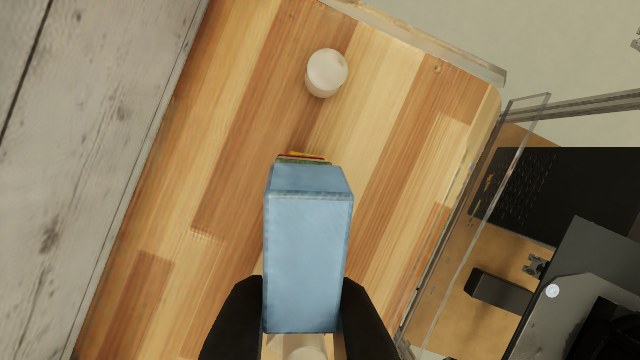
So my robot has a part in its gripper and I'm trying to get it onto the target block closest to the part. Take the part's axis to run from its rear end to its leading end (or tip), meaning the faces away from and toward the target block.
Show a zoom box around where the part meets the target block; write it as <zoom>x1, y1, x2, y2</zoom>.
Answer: <zoom>160, 50, 400, 290</zoom>
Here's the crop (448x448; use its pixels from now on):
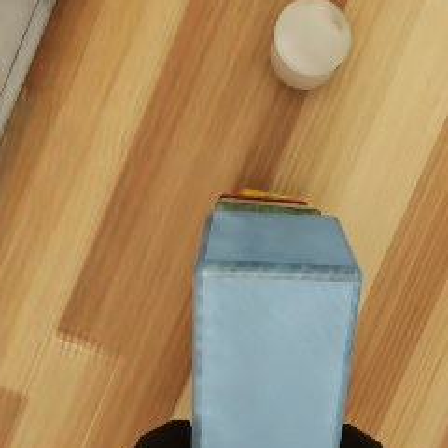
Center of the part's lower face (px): [265, 332]
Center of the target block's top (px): [260, 313]
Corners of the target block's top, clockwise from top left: [214, 201], [323, 211], [304, 418], [199, 414]
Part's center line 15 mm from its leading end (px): [267, 371]
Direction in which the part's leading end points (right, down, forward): [-0.08, -0.39, 0.92]
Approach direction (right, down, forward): [-0.10, -0.11, 0.99]
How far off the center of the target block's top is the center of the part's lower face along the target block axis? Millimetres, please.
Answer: Can't tell exactly when looking along the axis: roughly 18 to 34 mm. A look from the side would help.
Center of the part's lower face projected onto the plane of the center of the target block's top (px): [261, 306]
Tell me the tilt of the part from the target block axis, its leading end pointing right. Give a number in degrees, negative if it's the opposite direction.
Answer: 1
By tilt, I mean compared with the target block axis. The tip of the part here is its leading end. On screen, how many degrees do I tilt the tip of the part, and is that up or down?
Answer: 16°, down
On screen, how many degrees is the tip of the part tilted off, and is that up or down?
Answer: 16°, up
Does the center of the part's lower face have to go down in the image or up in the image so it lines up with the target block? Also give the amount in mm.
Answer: Down, 2 mm
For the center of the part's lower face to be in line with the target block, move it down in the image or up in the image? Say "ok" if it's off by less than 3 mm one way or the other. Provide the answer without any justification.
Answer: ok
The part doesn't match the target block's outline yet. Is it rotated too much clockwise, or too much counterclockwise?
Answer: It's rotated too much counterclockwise.
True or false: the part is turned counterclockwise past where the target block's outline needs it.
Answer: True
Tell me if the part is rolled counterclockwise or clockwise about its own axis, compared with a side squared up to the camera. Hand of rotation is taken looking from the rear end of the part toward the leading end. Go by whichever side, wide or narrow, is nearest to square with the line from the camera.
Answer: Clockwise
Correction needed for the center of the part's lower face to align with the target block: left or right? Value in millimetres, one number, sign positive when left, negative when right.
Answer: 0
